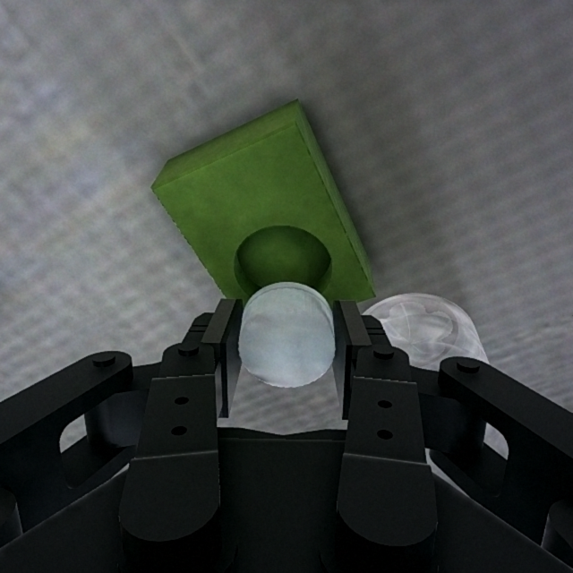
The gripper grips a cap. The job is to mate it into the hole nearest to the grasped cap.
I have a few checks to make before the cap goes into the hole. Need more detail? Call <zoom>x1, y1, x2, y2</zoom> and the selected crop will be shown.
<zoom>210, 200, 410, 400</zoom>
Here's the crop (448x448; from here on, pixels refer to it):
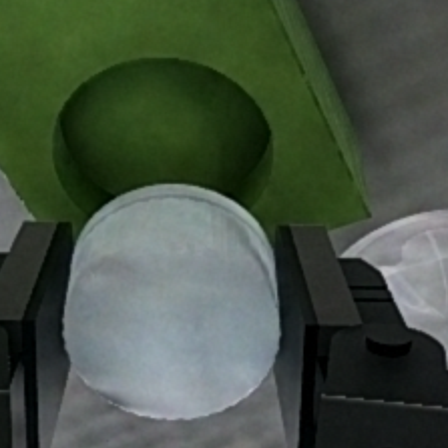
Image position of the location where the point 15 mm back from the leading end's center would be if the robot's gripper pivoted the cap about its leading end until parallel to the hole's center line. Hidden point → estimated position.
(168, 345)
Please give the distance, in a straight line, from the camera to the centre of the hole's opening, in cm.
17.3 cm
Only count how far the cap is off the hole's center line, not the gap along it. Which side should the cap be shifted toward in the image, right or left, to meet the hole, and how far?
Left, 3.2 mm
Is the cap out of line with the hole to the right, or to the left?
right
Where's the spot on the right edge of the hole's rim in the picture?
(274, 165)
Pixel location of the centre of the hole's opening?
(162, 155)
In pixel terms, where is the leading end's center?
(173, 274)
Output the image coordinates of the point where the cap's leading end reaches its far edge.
(165, 357)
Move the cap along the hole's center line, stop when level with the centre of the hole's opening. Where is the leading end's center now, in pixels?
(179, 191)
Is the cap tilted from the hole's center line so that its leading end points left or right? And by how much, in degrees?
0°
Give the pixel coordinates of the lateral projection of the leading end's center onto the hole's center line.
(154, 237)
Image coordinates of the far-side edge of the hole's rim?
(155, 242)
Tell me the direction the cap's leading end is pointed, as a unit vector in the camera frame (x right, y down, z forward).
[0.03, -0.48, 0.88]
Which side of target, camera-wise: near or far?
Far.
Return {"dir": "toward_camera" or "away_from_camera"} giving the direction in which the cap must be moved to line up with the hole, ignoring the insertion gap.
{"dir": "toward_camera"}
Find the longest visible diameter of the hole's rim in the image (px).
222 px
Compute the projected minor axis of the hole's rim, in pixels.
184 px
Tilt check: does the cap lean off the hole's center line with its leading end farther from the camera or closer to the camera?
farther
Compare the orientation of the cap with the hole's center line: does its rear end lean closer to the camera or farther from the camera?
closer
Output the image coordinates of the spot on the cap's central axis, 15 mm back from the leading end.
(169, 333)
